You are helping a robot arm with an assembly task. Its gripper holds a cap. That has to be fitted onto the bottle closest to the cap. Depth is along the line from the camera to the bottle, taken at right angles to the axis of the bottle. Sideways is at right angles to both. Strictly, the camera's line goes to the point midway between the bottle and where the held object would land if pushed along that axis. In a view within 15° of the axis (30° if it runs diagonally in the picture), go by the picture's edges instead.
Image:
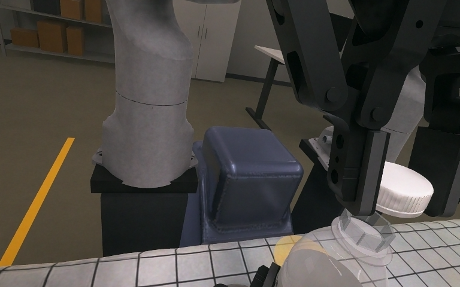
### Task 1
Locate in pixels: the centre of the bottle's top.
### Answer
(369, 221)

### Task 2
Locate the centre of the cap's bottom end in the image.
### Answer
(385, 196)

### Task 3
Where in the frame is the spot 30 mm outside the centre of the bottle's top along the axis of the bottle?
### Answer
(402, 173)

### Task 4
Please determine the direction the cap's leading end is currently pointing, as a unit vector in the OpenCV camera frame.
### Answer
[-0.07, 0.90, 0.43]

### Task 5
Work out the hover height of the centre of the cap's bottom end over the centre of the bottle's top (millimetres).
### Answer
15.9 mm

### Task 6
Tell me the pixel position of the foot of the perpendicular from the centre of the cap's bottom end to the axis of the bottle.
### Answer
(386, 197)

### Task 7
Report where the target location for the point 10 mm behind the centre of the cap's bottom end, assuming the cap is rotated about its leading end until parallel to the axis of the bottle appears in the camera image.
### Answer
(397, 180)

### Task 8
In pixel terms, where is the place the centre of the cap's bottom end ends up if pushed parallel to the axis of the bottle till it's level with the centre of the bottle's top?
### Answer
(369, 220)

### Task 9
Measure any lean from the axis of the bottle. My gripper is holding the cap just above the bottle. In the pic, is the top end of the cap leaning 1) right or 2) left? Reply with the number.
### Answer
2

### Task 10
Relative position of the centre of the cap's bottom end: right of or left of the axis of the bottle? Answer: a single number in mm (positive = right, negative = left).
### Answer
-0.3
